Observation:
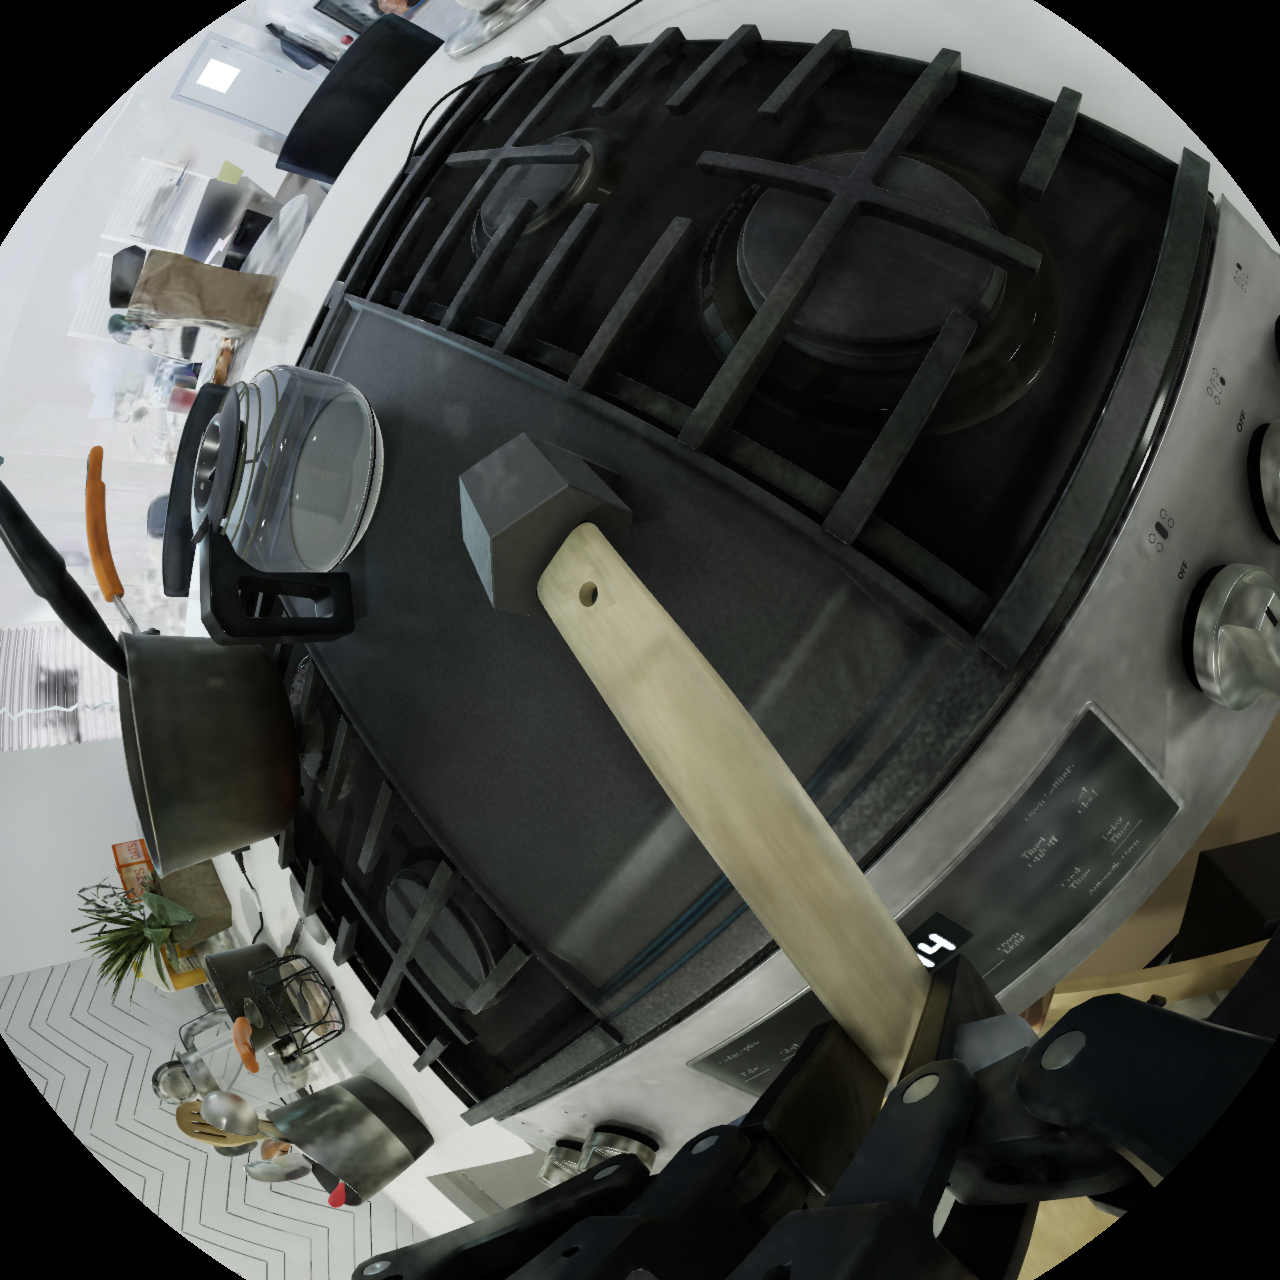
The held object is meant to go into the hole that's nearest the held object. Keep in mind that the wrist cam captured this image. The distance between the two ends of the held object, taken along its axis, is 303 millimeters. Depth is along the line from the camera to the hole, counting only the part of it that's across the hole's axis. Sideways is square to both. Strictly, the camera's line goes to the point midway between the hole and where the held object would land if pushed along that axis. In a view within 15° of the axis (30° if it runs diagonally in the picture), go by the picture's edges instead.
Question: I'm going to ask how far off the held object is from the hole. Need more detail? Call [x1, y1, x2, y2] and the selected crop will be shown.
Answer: [350, 370, 800, 820]
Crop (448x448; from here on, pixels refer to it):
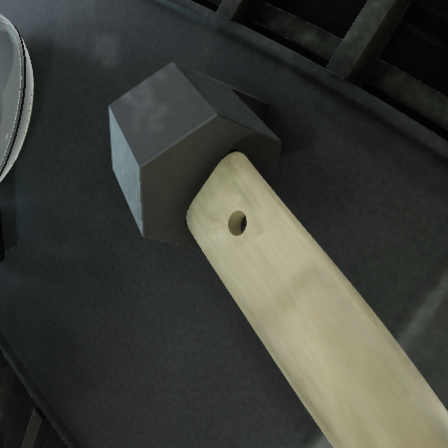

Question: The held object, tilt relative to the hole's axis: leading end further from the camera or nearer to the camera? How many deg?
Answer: nearer, 7°

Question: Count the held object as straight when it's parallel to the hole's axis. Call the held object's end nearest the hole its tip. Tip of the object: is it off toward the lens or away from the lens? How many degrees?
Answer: Toward the lens, 7°

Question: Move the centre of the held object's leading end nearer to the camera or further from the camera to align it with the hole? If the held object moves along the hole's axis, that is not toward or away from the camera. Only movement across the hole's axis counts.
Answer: further

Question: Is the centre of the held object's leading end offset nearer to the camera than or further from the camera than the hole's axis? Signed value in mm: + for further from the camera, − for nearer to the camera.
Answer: -4.4

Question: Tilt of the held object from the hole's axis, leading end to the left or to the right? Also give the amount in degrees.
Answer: left, 1°

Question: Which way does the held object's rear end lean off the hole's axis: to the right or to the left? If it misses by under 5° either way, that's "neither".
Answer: neither
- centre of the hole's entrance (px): [212, 189]
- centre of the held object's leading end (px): [210, 185]
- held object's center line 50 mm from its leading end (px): [310, 326]
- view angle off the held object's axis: 49°
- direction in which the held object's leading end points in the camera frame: [-0.52, -0.71, 0.48]
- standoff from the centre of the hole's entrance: 3.1 mm
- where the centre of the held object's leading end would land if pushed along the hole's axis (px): [206, 179]
